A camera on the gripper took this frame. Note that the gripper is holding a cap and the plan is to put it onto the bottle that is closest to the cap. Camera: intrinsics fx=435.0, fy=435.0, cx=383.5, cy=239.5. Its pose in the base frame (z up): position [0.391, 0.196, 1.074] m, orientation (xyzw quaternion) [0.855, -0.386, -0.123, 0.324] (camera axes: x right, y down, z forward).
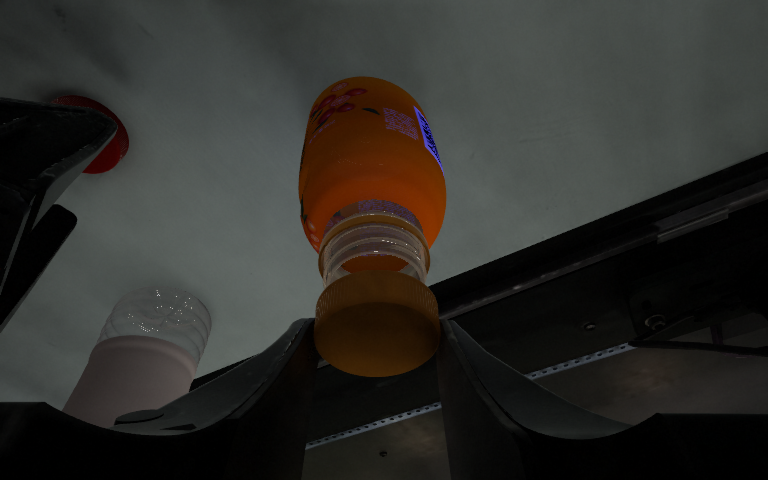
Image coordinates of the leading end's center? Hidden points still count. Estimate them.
(377, 313)
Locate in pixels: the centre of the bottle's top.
(375, 287)
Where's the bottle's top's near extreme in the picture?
(374, 250)
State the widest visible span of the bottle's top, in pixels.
99 px
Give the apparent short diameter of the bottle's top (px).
68 px
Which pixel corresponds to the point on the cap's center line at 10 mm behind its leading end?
(377, 338)
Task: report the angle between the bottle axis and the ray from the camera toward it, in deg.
47°
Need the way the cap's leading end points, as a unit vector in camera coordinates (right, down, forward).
[-0.02, -0.65, 0.76]
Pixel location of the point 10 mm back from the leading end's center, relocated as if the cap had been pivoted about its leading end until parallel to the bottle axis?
(377, 338)
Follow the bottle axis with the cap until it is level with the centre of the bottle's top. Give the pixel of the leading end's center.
(376, 294)
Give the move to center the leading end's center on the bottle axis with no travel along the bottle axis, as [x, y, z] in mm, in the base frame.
[2.1, 2.3, 0.0]
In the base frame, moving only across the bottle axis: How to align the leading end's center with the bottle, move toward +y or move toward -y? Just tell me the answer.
+y
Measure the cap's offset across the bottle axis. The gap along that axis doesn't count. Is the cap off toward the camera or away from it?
away
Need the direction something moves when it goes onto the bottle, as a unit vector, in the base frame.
[0.00, 0.00, -1.00]
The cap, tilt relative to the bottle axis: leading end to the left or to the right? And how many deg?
Right, 1°
